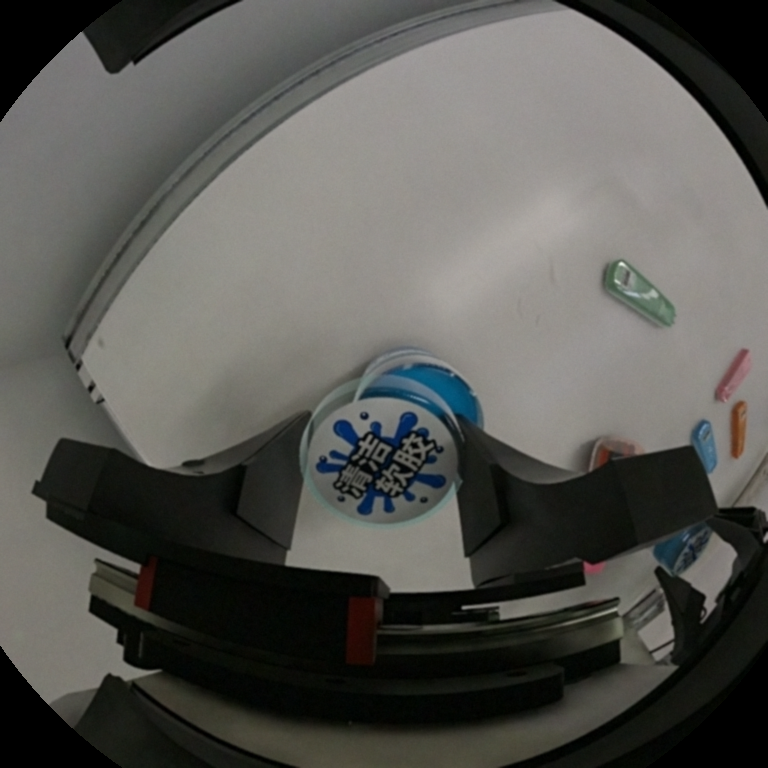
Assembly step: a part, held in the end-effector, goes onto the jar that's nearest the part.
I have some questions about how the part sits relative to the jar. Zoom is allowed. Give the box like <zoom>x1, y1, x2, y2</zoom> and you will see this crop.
<zoom>200, 270, 550, 620</zoom>
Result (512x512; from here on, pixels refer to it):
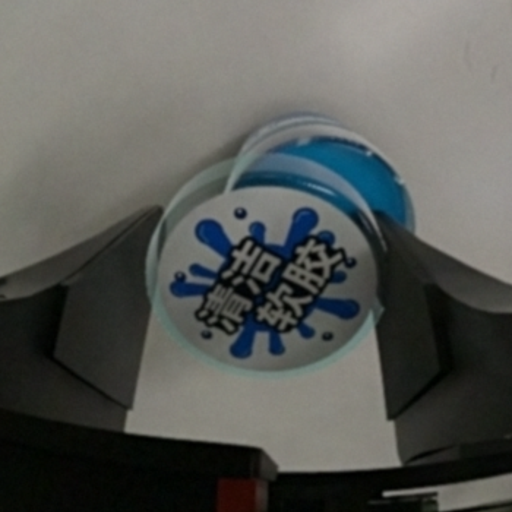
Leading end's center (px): (268, 261)
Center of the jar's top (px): (320, 236)
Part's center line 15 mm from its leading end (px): (266, 289)
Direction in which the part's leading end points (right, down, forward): [0.02, -0.30, 0.95]
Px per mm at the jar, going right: 3.2
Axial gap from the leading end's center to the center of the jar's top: 12 mm
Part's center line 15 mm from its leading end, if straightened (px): (268, 284)
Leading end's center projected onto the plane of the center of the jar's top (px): (268, 245)
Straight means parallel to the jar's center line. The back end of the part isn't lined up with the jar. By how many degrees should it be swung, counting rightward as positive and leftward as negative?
+2.3°
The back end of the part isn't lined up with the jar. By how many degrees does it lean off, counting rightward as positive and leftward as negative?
-2.3°
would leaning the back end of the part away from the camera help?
no
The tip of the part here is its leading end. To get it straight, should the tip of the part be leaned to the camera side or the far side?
Lean it 4.7° to the far side.
